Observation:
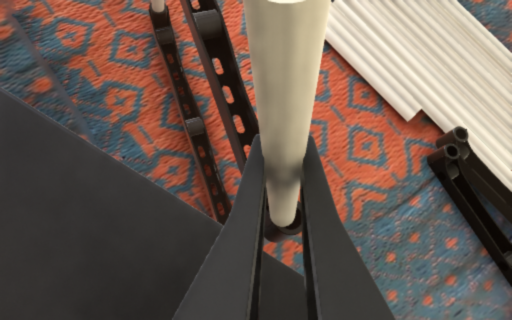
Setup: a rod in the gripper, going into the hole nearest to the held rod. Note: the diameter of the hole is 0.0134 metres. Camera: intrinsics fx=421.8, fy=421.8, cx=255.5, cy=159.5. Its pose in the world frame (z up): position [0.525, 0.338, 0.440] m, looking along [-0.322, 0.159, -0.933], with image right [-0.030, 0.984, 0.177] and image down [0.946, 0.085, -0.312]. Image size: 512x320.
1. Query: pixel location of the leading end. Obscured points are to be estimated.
(282, 214)
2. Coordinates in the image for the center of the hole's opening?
(290, 217)
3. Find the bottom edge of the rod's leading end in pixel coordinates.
(282, 226)
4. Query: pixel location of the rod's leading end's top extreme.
(282, 201)
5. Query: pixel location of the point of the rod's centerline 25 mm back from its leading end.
(282, 204)
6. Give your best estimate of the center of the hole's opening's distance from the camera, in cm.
23.3 cm
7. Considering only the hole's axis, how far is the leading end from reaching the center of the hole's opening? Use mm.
5.0 mm
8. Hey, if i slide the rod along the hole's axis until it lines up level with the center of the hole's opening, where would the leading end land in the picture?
(280, 216)
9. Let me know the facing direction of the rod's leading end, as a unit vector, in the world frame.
[-0.01, 0.23, -0.97]
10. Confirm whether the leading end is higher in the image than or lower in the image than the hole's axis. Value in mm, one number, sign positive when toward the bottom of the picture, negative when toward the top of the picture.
-0.6
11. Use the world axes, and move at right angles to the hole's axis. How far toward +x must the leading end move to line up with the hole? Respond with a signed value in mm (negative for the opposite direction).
0.4
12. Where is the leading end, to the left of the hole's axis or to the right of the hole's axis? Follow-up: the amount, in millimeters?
5.6 mm left
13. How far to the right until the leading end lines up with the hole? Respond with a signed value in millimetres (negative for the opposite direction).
5.6
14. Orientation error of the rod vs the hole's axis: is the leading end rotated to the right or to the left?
Right
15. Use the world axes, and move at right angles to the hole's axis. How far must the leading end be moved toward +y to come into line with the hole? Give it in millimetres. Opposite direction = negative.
5.6
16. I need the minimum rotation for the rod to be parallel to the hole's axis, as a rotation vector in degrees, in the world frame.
[-13, 0, 0]
